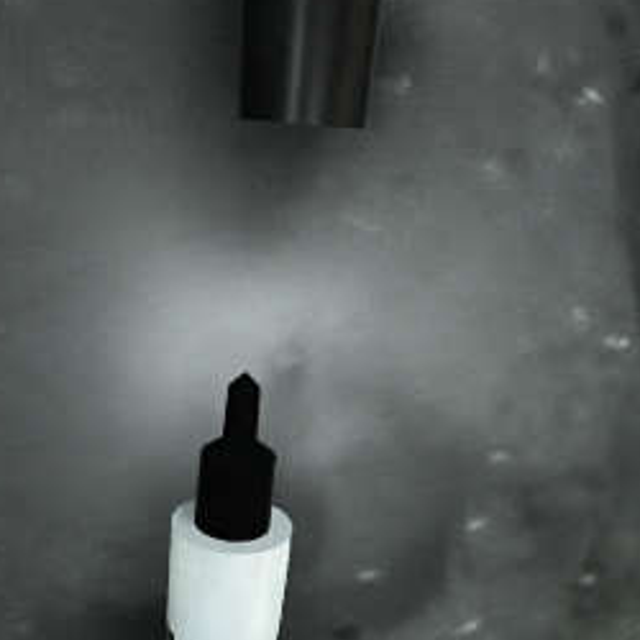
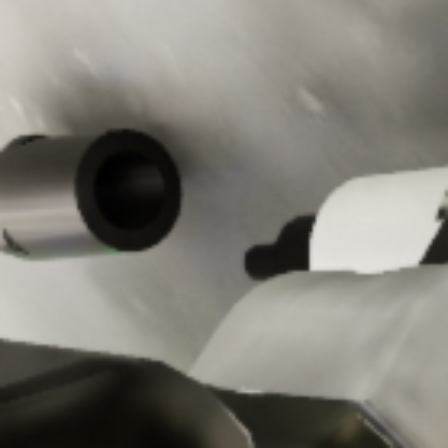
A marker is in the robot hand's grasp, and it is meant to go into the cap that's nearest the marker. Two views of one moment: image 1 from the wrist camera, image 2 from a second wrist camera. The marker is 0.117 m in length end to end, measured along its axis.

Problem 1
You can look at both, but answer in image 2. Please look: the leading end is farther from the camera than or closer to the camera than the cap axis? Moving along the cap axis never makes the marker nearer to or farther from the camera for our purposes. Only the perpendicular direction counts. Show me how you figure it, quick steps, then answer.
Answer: Image 2: leading end at (248, 263), cap at (129, 190)
Image 1: leading end at (245, 371), cap at (301, 124)
Let g be the gap along the axis, d the offset away from image 2's camera, and s the offset downward in image 2
s ≈ 9.5 mm
In image 2 it looks 11.7 mm out along the axis: 0.48 g + 0.88 d - 0.06 s = 11.7
In image 1 it looks 29.9 mm out along the axis: 1.0 g = 29.9
Solving: g = 29.9 mm, d = -2.4 mm
Answer: Closer
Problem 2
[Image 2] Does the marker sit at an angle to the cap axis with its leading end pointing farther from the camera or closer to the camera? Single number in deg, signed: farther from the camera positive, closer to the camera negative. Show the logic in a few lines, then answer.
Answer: If it were straight, the marker would be seen about 34° from end-on
It's seen about 35° from end-on
Its back end leans 35 - 34 = 1° farther from the camera, so its leading end points closer to the camera
Answer: -1
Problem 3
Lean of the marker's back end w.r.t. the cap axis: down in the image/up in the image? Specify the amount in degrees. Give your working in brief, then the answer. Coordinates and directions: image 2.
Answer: Leading end at (248, 263)
20 mm back along its center line: (368, 259)
If it were straight, that would be at (367, 259)
The difference has a component of 0.5 px up in the image
At about 10.42 px/mm, that's 0.5 / 10.42 = 0.0 mm
Its back end leans asin(0.0 / 20) = 0° that way
Answer: 0 deg
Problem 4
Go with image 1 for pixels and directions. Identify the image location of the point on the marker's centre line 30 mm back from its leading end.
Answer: (227, 580)
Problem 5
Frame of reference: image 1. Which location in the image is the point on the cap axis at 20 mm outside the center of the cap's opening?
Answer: (288, 279)
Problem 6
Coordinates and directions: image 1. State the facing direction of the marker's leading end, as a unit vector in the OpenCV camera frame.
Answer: [0.08, -0.96, -0.27]
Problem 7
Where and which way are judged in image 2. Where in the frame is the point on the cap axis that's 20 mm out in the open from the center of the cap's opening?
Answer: (211, 181)
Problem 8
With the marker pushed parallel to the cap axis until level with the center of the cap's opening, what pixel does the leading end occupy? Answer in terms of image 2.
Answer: (119, 264)
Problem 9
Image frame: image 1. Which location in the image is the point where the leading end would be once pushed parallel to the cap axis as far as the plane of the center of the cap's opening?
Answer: (265, 121)
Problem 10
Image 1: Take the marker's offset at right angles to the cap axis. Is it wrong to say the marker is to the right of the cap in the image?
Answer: Yes
